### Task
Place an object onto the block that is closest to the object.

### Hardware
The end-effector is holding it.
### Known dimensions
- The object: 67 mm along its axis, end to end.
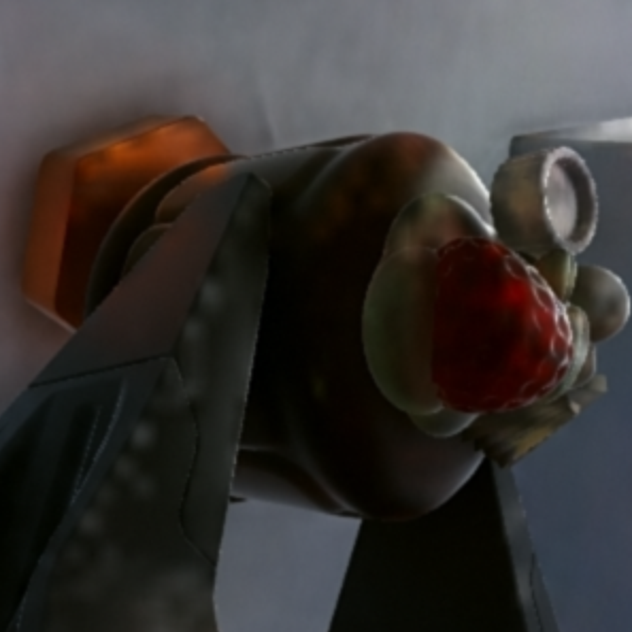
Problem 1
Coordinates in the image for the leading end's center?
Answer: (237,323)
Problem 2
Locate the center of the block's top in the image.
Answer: (175,250)
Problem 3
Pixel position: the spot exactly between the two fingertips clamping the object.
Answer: (345,275)
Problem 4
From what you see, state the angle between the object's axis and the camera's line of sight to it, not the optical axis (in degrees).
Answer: 40
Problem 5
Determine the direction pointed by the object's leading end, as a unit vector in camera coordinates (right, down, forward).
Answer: [-0.69, 0.06, 0.72]
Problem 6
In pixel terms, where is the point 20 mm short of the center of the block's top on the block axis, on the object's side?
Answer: (239,269)
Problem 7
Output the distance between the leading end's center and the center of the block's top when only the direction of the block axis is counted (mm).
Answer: 14
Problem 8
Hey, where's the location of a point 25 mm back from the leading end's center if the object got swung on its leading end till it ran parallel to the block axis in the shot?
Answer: (333,361)
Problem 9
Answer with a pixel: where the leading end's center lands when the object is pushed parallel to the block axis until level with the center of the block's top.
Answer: (193,306)
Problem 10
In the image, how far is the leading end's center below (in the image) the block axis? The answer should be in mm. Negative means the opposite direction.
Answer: 9
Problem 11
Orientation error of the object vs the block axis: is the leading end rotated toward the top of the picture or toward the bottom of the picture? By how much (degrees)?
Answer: 14 degrees down
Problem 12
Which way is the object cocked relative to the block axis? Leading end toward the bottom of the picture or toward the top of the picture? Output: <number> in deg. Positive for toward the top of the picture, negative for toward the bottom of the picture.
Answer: -14
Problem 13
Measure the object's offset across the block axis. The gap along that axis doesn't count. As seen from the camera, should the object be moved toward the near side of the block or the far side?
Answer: near
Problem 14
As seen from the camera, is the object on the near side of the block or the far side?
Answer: far
